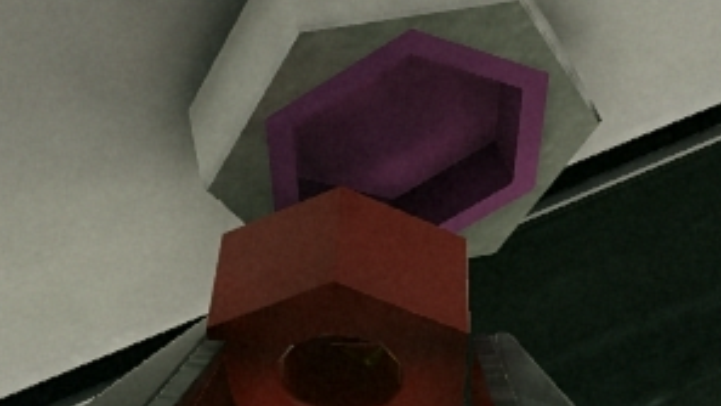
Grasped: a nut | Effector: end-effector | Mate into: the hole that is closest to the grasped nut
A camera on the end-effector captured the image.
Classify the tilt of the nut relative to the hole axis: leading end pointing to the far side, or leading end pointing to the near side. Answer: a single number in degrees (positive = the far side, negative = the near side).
4
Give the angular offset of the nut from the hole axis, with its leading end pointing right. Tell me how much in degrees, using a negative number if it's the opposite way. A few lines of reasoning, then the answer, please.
Leading end at (346, 281)
10 mm back along its center line: (341, 348)
If it were straight, that would be at (364, 348)
The difference has a component of 22.2 px left
At about 8.87 px/mm, that's 22.2 / 8.87 = 2.5 mm
Its back end leans asin(2.5 / 10) = 14° that way, so its leading end points right
Answer: 14
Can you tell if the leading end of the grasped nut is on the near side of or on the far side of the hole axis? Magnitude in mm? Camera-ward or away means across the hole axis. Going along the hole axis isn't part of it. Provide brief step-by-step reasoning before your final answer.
Leading end at (346, 281), hole at (409, 156)
Gap along the axis ≈ 14.9 mm
Pushed straight in, it lands at (322, 193)
Its miss has a component of 9.3 px to the far side
Scale that way ≈ 5.48 px/mm
Offset = 9.3 / 5.48 = 1.7 mm
Answer: far side, 1.7 mm
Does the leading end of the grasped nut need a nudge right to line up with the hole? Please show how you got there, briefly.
Leading end at (346, 281), hole at (409, 156)
Gap along the axis ≈ 14.9 mm
Pushed straight in, it lands at (322, 193)
Its miss has a component of 94.2 px left
Scale that way ≈ 7.95 px/mm
Offset = 94.2 / 7.95 = 11.8 mm
Answer: yes
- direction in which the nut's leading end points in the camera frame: [0.02, -0.73, 0.69]
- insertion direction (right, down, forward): [-0.24, -0.72, 0.65]
